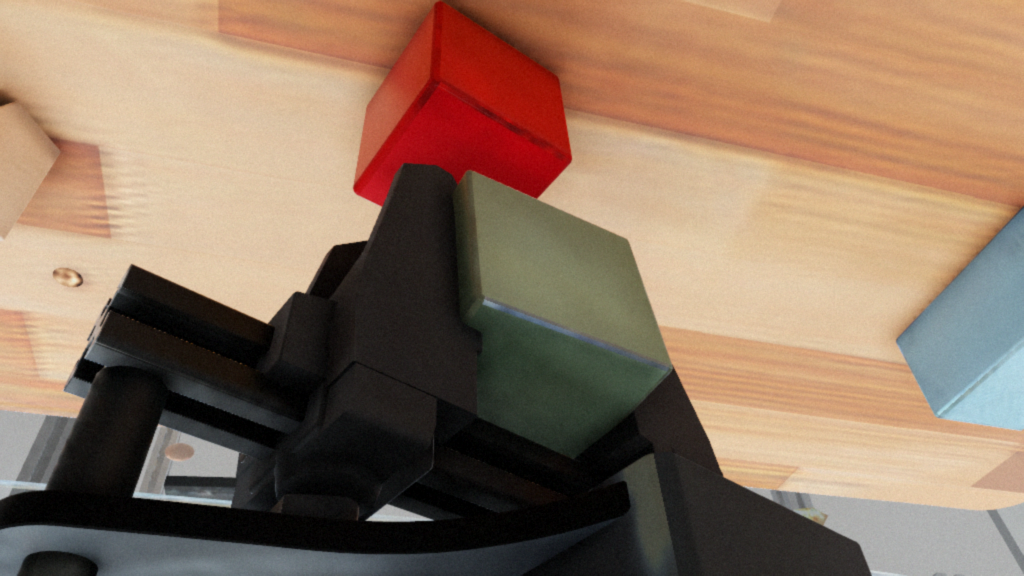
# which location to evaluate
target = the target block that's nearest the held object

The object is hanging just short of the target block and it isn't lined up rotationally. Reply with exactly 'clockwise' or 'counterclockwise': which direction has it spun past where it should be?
counterclockwise

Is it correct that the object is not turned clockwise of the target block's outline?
Yes

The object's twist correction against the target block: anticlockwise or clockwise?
The twist correction is clockwise.

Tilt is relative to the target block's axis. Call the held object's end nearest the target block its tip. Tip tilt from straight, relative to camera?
5.0° away from the camera.

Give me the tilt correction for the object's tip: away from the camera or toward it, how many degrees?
Toward the camera, 5.0°

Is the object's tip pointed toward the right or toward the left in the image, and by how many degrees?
Toward the left, 2.7°

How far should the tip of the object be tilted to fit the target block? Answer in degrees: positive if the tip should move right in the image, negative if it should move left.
+2.7°

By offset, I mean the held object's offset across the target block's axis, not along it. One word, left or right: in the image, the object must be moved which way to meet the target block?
left

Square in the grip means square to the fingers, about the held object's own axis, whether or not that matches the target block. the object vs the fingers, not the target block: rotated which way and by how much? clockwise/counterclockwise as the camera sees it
counterclockwise, 9.1°

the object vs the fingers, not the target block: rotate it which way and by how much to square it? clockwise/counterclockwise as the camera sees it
clockwise, 9.1°
